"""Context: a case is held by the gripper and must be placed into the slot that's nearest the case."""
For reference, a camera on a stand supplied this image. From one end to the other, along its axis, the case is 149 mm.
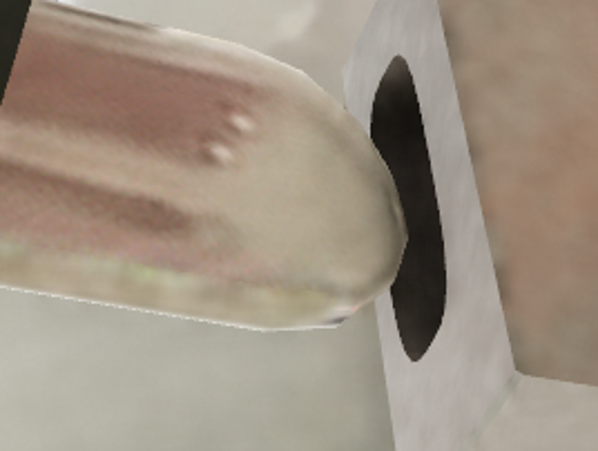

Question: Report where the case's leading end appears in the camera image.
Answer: (392, 208)
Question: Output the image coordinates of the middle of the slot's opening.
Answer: (405, 199)
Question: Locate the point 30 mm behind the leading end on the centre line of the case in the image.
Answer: (122, 153)
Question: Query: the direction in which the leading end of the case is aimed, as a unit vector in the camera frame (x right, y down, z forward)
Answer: [0.91, 0.21, 0.36]
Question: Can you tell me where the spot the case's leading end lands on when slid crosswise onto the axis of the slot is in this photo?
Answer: (389, 196)
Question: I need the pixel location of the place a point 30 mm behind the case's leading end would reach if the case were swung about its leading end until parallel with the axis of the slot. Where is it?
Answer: (106, 157)
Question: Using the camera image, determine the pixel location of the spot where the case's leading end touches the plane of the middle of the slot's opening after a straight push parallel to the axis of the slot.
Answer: (408, 211)
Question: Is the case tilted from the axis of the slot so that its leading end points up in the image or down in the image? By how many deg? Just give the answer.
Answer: Down, 1 degree
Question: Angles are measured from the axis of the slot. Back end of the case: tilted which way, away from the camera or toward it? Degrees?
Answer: Toward the camera, 11°
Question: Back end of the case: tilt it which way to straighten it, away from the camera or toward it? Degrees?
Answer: Away from the camera, 11°
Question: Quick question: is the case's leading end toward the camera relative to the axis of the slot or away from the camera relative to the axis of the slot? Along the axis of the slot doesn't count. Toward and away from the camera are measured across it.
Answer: Toward
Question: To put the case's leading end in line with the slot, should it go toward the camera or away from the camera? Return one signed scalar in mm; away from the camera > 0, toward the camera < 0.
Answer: 1.4
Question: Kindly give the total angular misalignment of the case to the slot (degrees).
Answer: 11 degrees
